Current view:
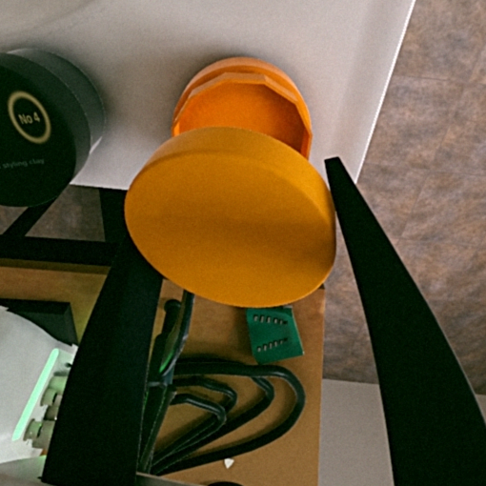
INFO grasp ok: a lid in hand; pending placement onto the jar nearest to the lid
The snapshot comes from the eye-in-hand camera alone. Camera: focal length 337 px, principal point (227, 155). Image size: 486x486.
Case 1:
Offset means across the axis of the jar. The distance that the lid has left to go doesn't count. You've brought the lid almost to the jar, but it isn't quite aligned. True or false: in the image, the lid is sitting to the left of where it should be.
True

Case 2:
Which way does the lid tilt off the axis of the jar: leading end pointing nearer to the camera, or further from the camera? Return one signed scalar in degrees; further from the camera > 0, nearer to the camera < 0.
-7

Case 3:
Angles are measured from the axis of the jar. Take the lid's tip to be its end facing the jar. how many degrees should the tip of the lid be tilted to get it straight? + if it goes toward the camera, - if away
-7°

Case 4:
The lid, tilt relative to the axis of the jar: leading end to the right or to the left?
right

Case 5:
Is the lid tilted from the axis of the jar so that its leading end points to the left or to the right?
right

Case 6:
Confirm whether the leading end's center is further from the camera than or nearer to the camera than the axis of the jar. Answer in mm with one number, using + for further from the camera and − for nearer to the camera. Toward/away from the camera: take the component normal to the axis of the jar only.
7.7

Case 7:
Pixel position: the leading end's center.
(233, 210)

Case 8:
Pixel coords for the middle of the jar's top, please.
(240, 148)

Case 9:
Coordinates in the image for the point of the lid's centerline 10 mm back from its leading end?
(227, 229)

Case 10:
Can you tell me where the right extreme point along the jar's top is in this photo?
(312, 150)

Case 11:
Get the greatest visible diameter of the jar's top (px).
142

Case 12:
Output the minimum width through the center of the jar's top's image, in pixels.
127

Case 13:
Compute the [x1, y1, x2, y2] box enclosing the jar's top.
[171, 78, 312, 206]

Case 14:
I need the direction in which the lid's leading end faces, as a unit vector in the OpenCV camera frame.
[0.24, -0.55, 0.80]

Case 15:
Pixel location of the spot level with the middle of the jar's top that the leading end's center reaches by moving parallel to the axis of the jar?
(235, 162)
